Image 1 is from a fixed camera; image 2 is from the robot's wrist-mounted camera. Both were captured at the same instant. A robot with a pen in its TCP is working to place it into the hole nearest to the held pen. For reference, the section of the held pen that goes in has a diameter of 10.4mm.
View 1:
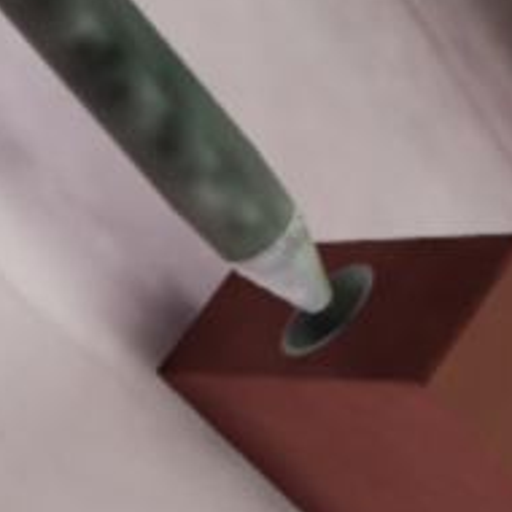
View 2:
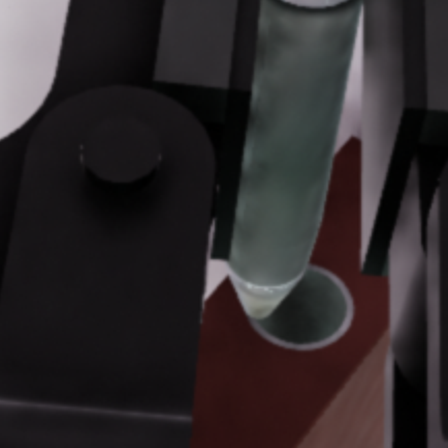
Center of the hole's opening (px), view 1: (326, 309)
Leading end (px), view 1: (321, 304)
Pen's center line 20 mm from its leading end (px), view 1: (203, 165)
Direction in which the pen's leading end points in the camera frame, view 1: [0.60, 0.72, 0.35]
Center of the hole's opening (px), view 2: (299, 304)
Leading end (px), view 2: (257, 308)
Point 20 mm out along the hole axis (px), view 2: (316, 186)
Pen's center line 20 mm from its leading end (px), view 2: (274, 198)
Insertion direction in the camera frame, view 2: [-0.09, 0.75, 0.66]
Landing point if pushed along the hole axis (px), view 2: (255, 327)
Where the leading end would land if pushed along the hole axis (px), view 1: (343, 325)

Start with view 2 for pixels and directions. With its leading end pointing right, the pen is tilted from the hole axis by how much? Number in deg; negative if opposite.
-1

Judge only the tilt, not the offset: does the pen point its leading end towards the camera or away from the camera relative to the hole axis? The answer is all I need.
Away

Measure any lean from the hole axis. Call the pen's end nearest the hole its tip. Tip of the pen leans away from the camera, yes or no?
Yes

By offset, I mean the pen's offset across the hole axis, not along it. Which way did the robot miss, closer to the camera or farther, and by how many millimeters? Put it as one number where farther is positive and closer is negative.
-4 mm

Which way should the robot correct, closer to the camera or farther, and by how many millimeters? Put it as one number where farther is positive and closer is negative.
+4 mm
